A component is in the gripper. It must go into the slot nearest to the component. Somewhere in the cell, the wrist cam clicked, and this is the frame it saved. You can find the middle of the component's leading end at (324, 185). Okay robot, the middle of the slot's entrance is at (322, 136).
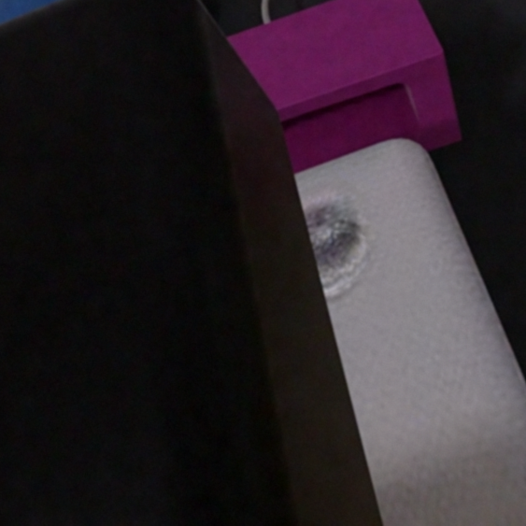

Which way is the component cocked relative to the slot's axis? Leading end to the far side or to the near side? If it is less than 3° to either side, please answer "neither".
Far side

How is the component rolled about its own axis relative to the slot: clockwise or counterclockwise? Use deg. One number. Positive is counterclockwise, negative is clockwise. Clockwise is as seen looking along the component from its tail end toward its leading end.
2

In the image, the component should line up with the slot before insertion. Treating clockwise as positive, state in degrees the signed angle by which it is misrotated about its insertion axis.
-2°

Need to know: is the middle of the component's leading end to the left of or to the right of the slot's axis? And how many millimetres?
Left, 3 mm

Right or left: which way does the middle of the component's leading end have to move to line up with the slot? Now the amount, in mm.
Right, 3 mm

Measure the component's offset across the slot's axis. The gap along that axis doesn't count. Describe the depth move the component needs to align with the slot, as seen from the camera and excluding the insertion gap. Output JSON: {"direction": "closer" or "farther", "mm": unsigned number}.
{"direction": "farther", "mm": 16}
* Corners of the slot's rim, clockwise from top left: (216, 143), (407, 78), (421, 130), (246, 188)
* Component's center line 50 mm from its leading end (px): (358, 328)
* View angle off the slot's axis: 51°
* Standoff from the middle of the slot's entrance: 33 mm
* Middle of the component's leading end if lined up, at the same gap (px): (340, 208)
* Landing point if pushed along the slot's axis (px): (307, 112)
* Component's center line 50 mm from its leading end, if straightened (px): (359, 334)
